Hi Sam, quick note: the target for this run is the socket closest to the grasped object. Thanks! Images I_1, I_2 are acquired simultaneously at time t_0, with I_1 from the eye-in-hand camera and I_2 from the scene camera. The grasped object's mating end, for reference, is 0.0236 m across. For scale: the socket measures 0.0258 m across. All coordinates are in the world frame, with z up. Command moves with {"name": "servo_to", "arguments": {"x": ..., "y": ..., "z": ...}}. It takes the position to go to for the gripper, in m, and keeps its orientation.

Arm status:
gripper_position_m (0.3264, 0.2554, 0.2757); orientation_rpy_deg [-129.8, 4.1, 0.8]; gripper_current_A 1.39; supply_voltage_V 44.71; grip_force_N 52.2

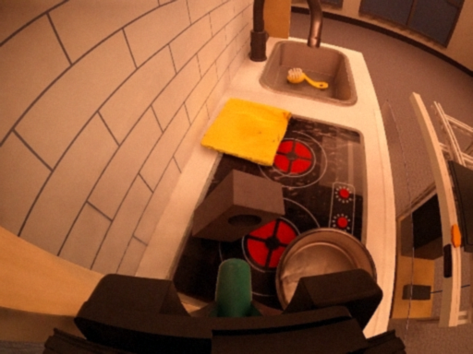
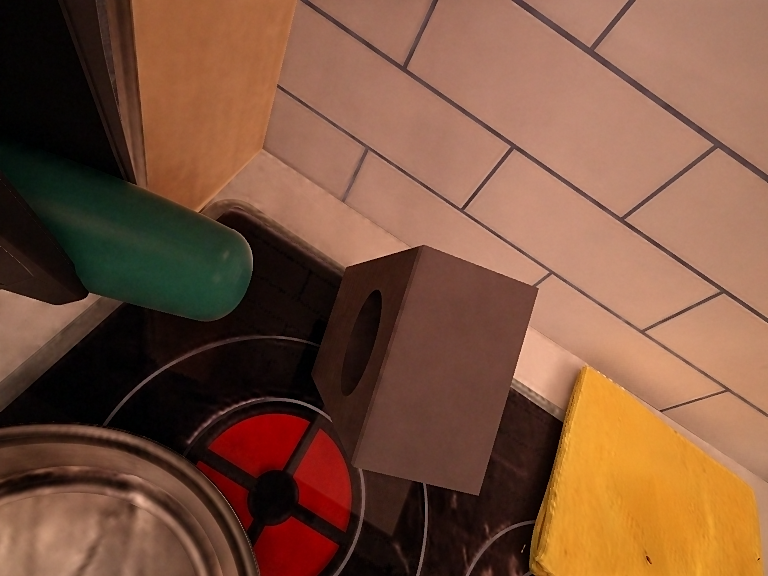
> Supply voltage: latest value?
44.71 V
